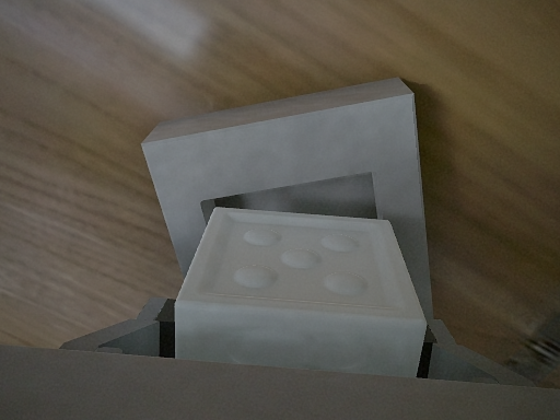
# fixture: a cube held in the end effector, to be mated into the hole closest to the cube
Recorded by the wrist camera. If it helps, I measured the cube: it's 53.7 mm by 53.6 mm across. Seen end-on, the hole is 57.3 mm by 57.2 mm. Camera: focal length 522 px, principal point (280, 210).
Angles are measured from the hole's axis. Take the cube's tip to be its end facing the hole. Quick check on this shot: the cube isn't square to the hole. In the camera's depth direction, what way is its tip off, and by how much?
Away from the camera, 2°
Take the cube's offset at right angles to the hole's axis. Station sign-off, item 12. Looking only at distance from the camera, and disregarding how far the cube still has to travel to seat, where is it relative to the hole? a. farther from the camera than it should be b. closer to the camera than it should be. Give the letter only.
a
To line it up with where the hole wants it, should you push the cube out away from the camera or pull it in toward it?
Pull in
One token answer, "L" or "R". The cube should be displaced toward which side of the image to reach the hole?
R
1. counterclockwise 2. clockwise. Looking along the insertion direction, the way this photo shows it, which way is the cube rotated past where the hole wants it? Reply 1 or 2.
2
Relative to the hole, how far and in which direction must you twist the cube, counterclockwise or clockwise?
Twist it 15° counterclockwise.
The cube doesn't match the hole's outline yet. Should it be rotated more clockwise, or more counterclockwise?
It should be rotated more counterclockwise.
